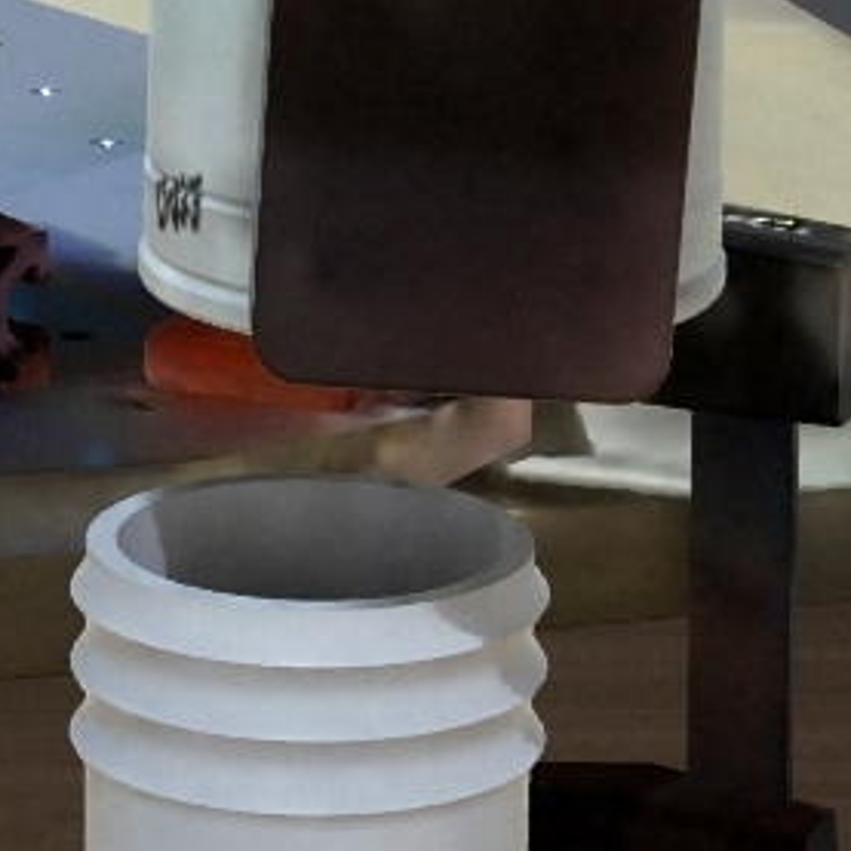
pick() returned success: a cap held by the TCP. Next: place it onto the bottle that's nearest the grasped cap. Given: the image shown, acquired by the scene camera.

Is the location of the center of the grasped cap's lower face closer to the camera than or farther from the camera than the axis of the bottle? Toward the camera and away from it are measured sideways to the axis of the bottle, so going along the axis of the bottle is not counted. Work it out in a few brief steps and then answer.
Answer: Leading end at [431, 277], bottle at [310, 538]
Gap along the axis ≈ 15.5 mm
Pushed straight on, it lands at [425, 545]
Its miss has a component of 4.6 px closer to the camera
Scale that way ≈ 5.57 px/mm
Offset = 4.6 / 5.57 = 0.8 mm
=> closer

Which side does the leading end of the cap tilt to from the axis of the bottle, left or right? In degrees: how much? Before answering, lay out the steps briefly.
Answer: Leading end at [431, 277]
10 mm back along its center line: [434, 100]
If it were straight, that would be at [435, 100]
The difference has a component of 0.3 px left
At about 18.37 px/mm, that's 0.3 / 18.37 = 0.0 mm
Its tail end leans asin(0.0 / 10) = 0° that way
=> 0°

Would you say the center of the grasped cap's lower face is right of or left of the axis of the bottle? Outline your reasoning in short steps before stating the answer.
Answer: Leading end at [431, 277], bottle at [310, 538]
Gap along the axis ≈ 15.5 mm
Pushed straight on, it lands at [425, 545]
Its miss has a component of 114.5 px right
Scale that way ≈ 17.97 px/mm
Offset = 114.5 / 17.97 = 6.4 mm
=> right

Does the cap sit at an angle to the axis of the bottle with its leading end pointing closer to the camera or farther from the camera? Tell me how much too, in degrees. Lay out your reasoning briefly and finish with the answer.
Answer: If it were straight, the cap would be seen about 74° from end-on
It's seen about 75° from end-on
Its tail end leans 75 - 74 = 1° farther from the camera, so its leading end points closer to the camera
=> 1° closer
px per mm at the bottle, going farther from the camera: 5.6
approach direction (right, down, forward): [-0.01, 0.96, 0.28]
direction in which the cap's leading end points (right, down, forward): [-0.01, 0.96, 0.27]
